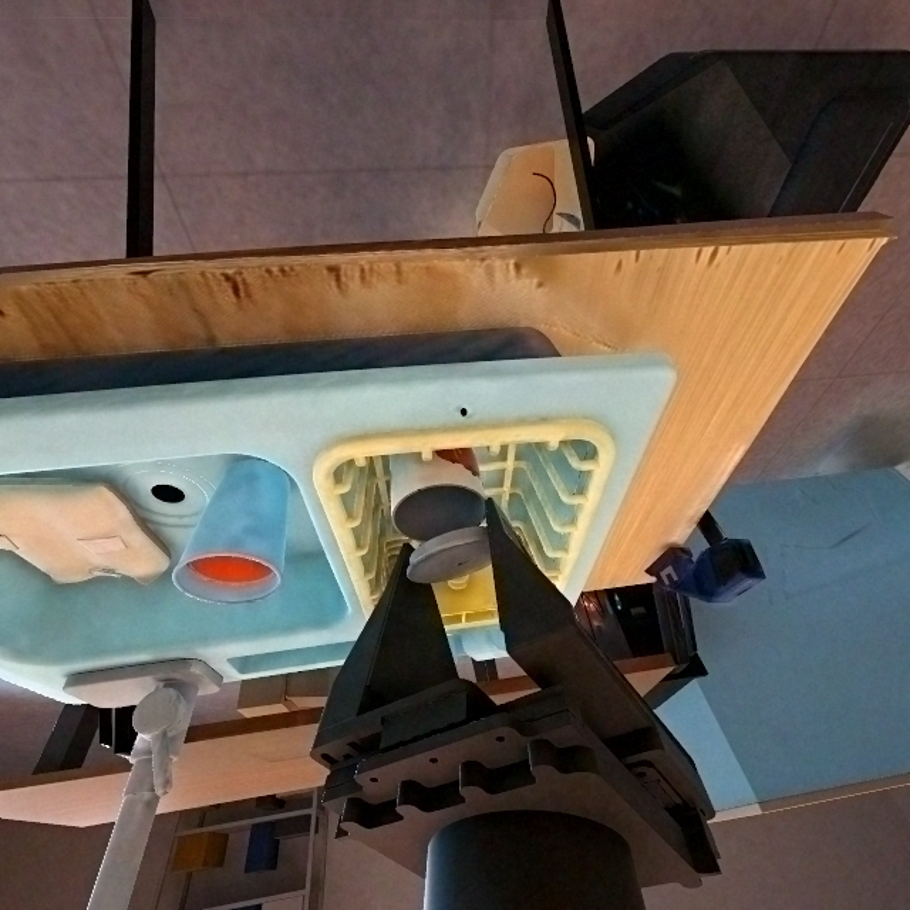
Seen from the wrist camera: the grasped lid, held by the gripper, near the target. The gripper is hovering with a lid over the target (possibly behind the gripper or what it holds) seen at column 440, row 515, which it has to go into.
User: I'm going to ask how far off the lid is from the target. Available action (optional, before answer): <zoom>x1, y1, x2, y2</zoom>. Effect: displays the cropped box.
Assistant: <zoom>350, 430, 560, 640</zoom>
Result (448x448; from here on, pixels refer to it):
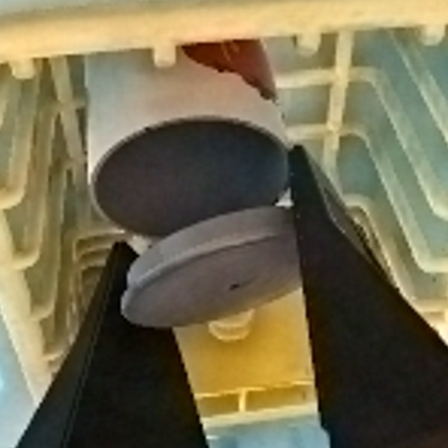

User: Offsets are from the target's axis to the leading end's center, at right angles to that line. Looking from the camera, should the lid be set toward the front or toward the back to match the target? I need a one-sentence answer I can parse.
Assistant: It should be set toward the front.

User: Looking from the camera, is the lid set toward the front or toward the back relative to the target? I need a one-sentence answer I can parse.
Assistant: It is set toward the back.

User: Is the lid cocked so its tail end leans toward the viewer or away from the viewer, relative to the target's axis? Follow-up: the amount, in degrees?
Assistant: 12.7° away

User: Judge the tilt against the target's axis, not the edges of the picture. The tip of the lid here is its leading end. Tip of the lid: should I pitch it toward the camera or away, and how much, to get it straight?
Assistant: Away, 12.7°

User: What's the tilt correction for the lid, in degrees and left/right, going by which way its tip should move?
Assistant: 7.6° right

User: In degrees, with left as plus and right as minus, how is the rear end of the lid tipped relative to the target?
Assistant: -7.6°
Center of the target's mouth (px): [192, 182]
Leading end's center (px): [223, 252]
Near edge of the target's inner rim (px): [181, 119]
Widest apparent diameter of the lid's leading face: 198 px
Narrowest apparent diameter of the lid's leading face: 67 px
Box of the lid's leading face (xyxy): [127, 205, 317, 293]
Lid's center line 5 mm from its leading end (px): [230, 274]
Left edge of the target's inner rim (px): [95, 198]
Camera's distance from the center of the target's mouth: 18.9 cm
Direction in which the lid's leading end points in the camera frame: [-0.28, -0.81, 0.52]
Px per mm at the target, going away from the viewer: 2.8
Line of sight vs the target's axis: 53.1°
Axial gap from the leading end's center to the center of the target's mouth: 14.5 mm
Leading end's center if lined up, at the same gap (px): [200, 239]
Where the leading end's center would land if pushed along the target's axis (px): [214, 195]
